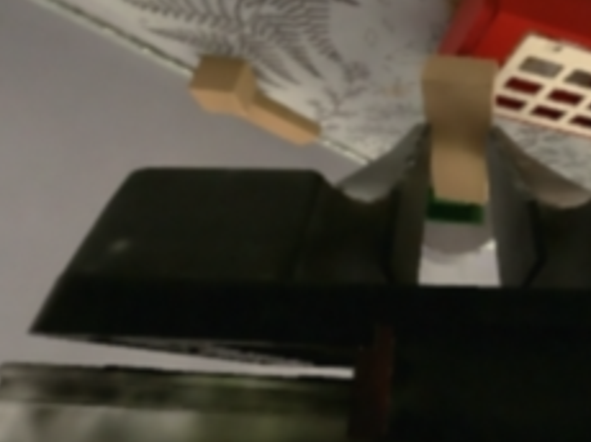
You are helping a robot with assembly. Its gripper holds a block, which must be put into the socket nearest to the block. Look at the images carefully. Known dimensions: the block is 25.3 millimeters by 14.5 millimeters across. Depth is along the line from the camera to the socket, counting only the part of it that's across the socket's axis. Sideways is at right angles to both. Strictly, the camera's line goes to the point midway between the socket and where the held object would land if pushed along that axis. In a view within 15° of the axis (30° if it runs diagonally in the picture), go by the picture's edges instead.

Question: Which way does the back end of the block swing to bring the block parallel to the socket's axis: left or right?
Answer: right
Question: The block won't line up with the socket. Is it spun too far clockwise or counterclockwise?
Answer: It's spun 10° too far clockwise.
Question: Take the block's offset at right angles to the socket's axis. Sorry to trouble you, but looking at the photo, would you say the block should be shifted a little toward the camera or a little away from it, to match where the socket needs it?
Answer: away
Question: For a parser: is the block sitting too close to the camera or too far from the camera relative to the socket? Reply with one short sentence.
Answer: It is too close to the camera.
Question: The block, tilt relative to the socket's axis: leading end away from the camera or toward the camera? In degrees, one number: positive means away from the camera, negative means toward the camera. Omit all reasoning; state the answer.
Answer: -9
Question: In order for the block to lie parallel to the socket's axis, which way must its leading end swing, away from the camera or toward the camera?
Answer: away
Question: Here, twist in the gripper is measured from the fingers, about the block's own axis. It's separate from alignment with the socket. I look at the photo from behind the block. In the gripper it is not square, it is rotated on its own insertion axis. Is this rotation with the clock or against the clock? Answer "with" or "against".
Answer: with
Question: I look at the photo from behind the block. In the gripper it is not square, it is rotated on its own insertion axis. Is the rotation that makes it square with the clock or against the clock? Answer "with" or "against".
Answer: against
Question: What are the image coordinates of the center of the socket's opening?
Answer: [453, 204]
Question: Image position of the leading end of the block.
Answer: [462, 189]
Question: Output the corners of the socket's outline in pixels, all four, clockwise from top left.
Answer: [428, 186], [479, 190], [479, 222], [427, 218]
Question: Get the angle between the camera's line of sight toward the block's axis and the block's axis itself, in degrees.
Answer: 33
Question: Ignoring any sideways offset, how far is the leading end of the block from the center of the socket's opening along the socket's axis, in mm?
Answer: Can't tell exactly from this far: roughly 32 to 56 mm. A closer look would settle it.
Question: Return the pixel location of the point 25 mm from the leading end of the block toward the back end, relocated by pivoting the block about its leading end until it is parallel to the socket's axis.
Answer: [470, 168]
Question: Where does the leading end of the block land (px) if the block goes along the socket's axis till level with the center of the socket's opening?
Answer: [452, 212]
